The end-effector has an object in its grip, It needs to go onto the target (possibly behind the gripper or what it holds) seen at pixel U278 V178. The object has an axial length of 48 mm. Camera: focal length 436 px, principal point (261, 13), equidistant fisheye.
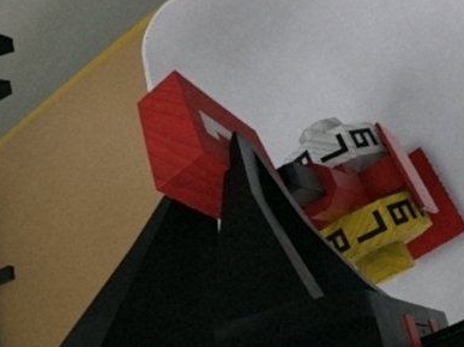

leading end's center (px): (254, 179)
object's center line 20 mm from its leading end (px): (221, 160)
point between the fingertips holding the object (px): (216, 149)
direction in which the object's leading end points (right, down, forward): [0.56, 0.60, 0.57]
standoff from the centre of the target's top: 6 mm
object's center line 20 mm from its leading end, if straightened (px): (223, 170)
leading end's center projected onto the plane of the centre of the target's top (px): (263, 182)
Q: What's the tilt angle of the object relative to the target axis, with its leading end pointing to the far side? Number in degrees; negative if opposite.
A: -7
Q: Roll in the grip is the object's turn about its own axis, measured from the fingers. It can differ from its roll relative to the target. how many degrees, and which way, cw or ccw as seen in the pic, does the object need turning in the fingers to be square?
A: 13° cw
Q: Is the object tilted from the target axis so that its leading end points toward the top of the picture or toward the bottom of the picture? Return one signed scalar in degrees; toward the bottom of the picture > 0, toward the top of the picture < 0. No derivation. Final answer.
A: 9
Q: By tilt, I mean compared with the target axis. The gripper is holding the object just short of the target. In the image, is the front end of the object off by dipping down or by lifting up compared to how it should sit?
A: down
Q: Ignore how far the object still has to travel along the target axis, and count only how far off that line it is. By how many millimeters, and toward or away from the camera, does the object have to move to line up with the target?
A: 6 mm toward the camera.
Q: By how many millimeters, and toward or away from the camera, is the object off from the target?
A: 6 mm away from the camera.
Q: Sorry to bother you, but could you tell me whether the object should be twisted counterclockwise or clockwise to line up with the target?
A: Clockwise
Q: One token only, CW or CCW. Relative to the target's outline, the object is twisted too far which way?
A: CCW
